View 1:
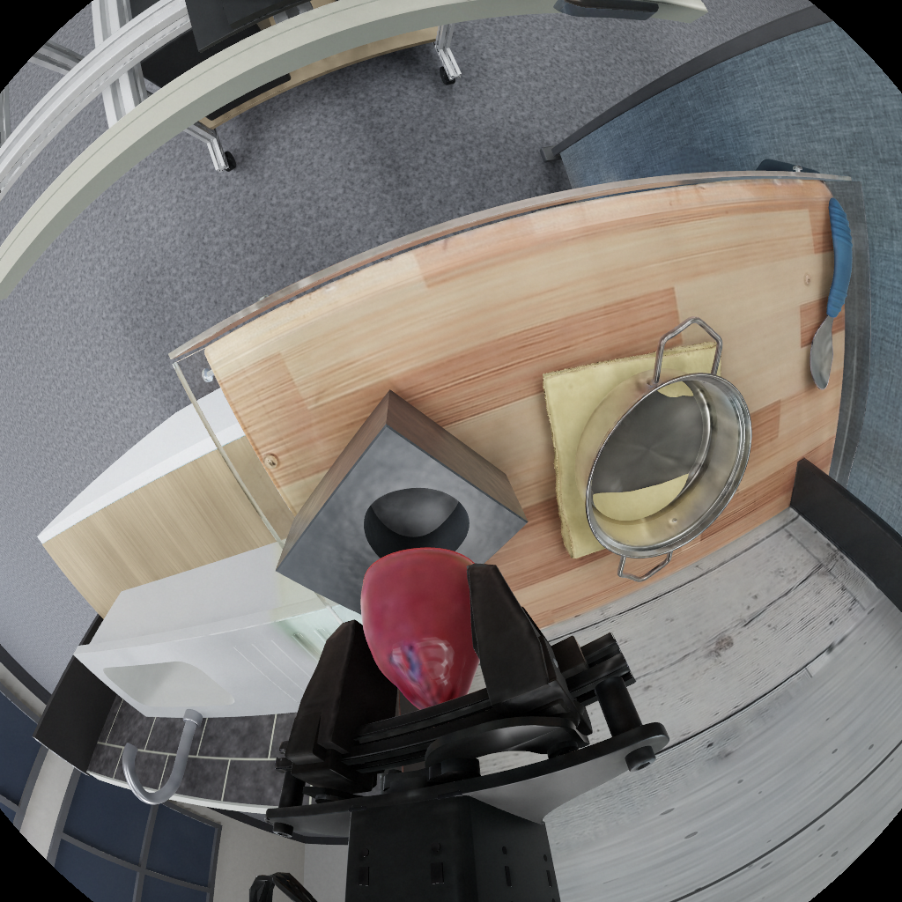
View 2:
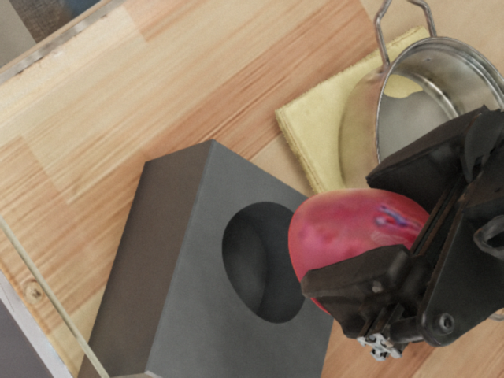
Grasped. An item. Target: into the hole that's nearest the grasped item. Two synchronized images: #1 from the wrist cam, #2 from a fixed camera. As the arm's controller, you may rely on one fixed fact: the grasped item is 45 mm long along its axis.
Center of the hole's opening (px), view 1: [416, 533]
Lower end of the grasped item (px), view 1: [422, 593]
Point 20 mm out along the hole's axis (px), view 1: [418, 566]
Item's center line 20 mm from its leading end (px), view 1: [426, 639]
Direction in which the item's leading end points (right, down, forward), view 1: [-0.11, -0.45, 0.88]
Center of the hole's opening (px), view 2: [270, 261]
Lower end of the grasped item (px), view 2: [334, 253]
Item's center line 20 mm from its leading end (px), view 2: [377, 246]
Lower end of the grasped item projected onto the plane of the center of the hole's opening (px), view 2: [273, 266]
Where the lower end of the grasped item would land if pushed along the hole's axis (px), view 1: [418, 537]
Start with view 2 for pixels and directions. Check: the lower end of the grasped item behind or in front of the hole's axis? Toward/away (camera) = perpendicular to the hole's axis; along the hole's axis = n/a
Behind
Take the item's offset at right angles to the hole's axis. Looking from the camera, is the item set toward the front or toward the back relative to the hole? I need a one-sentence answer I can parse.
It is set toward the back.
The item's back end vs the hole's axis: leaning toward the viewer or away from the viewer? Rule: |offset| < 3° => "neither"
neither
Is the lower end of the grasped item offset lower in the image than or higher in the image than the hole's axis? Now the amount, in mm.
2.2 mm lower
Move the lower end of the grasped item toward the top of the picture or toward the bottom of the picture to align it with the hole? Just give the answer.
Up
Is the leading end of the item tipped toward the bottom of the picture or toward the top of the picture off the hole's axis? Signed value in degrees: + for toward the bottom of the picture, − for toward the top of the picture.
-1
